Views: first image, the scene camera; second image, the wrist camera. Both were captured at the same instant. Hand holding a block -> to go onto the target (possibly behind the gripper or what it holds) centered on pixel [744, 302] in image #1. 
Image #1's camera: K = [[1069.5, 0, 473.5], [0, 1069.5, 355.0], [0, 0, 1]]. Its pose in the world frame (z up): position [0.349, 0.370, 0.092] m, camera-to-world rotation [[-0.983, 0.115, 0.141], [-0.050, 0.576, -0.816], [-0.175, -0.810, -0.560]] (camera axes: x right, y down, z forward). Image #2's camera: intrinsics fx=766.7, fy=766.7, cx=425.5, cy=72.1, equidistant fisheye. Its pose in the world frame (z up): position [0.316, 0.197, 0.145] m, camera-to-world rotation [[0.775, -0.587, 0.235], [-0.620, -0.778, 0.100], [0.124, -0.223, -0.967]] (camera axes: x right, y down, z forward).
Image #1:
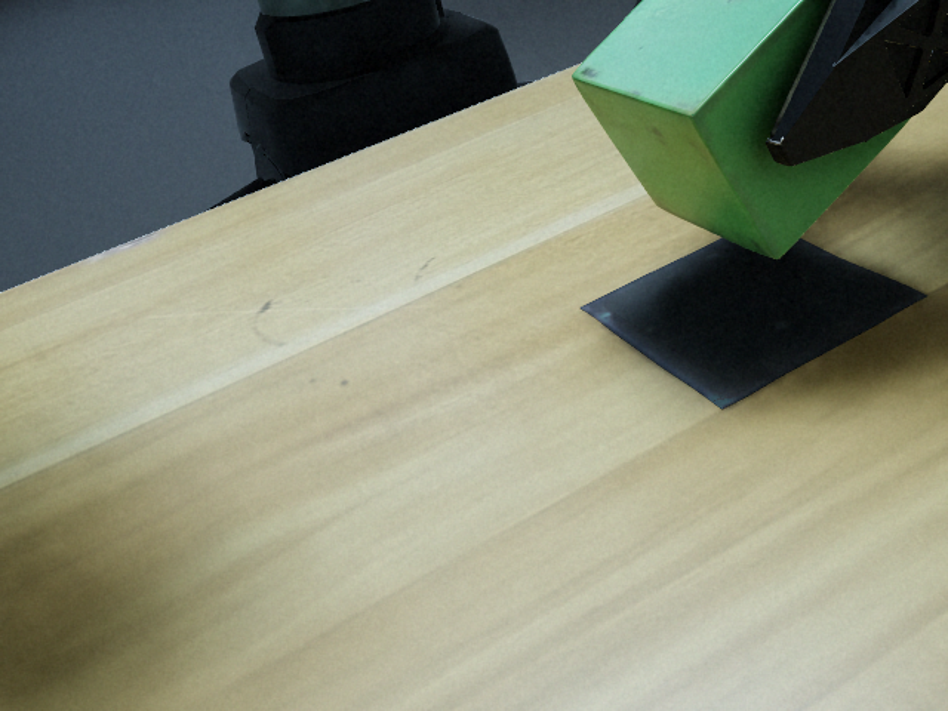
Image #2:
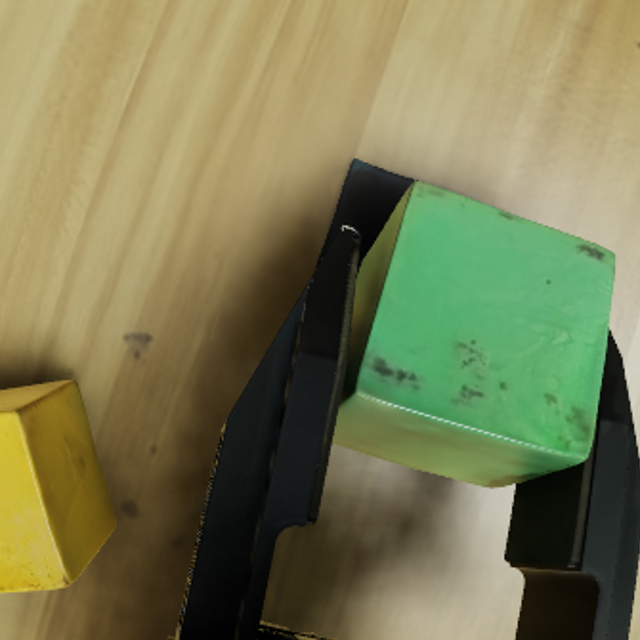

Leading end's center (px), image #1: x=777, y=165
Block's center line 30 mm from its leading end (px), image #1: x=716, y=58
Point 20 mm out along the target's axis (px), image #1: x=740, y=220
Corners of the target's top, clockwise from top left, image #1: x=573, y=309, x=759, y=218, x=929, y=295, x=725, y=410
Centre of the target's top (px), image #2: x=414, y=298
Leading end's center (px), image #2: x=426, y=375
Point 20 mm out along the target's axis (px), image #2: x=424, y=304
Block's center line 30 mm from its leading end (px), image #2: x=480, y=333
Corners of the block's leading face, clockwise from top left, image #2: x=361, y=260, x=528, y=318, x=495, y=491, x=306, y=436
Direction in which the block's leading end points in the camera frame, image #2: [-0.30, 0.58, 0.76]
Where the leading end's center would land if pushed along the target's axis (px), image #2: x=412, y=358
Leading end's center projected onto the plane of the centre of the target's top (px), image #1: x=779, y=270
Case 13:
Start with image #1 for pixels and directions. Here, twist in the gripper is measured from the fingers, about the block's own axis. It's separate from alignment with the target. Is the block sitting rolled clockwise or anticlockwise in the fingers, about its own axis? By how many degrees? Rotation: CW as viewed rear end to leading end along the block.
Clockwise, 3°
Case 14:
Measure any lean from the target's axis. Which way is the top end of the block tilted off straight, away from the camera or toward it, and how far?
Toward the camera, 15 degrees
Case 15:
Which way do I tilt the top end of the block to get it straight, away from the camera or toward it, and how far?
Away from the camera, 15 degrees
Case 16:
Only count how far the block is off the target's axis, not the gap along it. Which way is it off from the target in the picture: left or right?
Right
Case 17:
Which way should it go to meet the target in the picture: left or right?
Left
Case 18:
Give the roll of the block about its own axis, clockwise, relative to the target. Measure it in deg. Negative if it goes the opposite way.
+1
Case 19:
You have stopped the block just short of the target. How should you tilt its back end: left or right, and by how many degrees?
Right, 21°
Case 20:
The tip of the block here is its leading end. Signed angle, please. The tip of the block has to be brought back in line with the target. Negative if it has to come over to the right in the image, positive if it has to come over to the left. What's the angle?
21°
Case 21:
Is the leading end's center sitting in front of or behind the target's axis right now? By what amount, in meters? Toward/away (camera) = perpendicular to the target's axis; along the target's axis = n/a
Behind, 0.012 m
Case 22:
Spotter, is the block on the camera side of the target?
No
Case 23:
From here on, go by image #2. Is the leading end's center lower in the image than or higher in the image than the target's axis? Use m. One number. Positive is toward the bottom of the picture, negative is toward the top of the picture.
+0.014
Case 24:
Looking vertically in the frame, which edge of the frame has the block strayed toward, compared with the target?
The bottom edge
